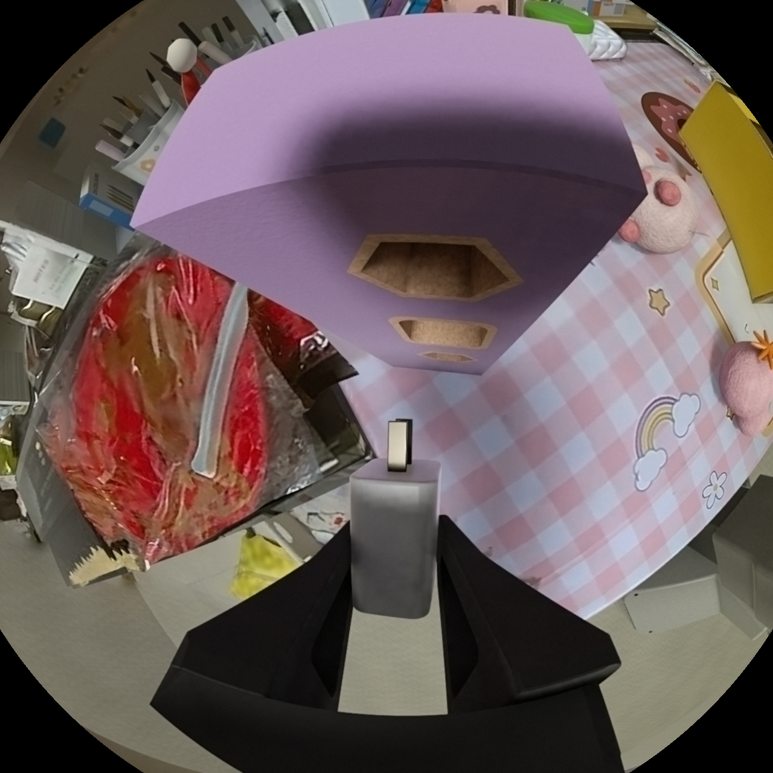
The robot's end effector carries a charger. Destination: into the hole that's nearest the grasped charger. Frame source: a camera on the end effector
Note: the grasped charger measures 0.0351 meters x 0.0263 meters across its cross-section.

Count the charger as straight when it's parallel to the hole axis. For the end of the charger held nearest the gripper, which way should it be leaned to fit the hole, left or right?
left

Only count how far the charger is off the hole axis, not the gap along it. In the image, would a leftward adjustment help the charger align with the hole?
No

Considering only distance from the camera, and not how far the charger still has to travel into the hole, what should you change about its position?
Move it farther from the camera
